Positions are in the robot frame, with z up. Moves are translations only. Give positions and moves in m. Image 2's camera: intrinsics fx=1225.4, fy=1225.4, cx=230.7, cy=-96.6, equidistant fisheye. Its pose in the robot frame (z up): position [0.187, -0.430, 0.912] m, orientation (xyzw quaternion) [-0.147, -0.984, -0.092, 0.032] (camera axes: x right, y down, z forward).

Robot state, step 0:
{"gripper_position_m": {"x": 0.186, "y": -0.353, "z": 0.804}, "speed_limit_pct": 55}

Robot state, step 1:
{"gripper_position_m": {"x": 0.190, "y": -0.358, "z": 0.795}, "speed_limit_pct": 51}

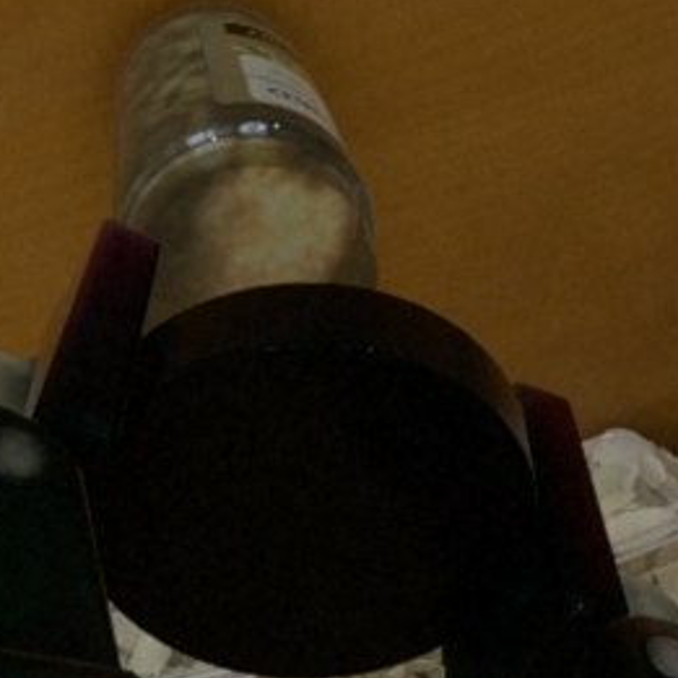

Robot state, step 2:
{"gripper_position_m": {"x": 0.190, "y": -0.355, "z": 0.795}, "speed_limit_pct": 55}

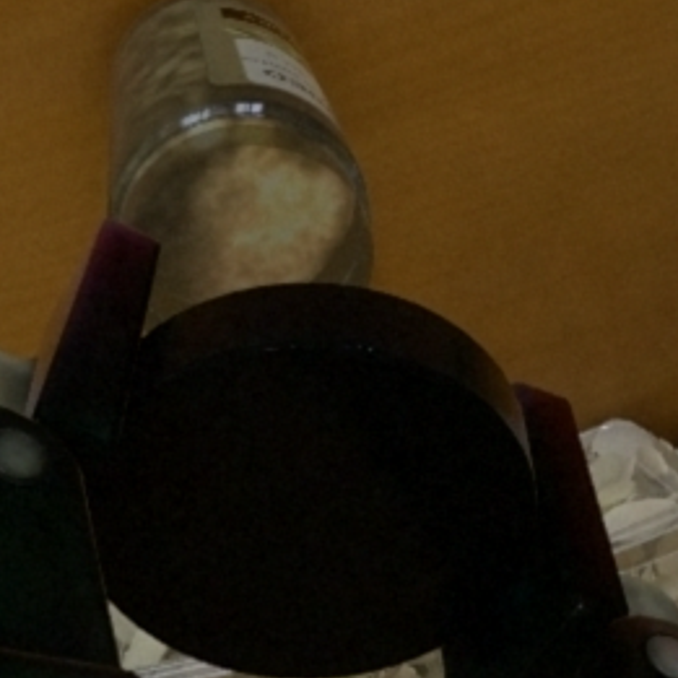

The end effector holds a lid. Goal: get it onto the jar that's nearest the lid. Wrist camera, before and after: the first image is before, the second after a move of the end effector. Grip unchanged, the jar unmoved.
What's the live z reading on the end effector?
0.795 m

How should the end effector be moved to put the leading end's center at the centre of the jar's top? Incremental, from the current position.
{"x": 0.001, "y": 0.004, "z": -0.054}

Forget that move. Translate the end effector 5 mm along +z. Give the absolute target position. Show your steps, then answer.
Now at {"x": 0.190, "y": -0.355, "z": 0.795}
Move by {"x": 0.000, "y": 0.000, "z": 0.005}
x: 0.190 + 0.000 = 0.190
y: -0.355 + 0.000 = -0.355
z: 0.795 + 0.005 = 0.800
Answer: {"x": 0.190, "y": -0.355, "z": 0.800}
